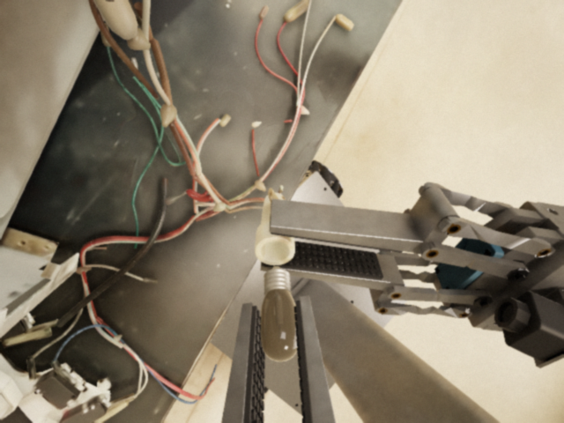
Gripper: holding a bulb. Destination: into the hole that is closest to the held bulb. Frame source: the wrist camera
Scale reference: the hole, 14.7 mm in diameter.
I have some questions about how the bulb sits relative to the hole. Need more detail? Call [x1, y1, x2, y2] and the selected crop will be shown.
[200, 210, 350, 360]
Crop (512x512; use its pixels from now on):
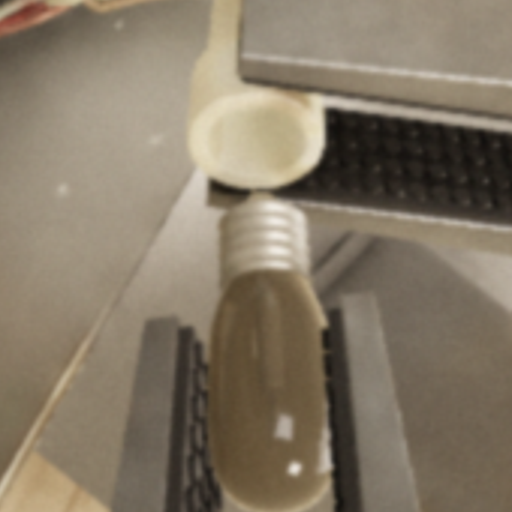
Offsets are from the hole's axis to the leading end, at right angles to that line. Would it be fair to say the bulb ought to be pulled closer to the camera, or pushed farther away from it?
pulled
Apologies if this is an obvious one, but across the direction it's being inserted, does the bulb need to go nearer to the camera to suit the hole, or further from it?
nearer
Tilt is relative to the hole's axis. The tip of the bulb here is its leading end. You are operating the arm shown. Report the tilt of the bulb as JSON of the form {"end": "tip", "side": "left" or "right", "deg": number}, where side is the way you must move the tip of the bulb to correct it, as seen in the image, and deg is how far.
{"end": "tip", "side": "right", "deg": 3}
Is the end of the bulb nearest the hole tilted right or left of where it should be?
left
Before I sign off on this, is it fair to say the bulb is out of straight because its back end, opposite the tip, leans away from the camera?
Yes
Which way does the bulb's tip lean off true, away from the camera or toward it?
Toward
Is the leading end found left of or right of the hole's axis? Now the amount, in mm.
0.7 mm right
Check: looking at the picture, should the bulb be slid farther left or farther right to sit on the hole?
Farther left
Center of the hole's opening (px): [255, 144]
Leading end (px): [260, 197]
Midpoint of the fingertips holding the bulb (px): [271, 373]
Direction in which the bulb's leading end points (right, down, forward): [-0.07, -0.71, 0.70]
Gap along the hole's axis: 3.6 mm
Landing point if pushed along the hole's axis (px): [260, 180]
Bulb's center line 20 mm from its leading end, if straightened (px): [260, 305]
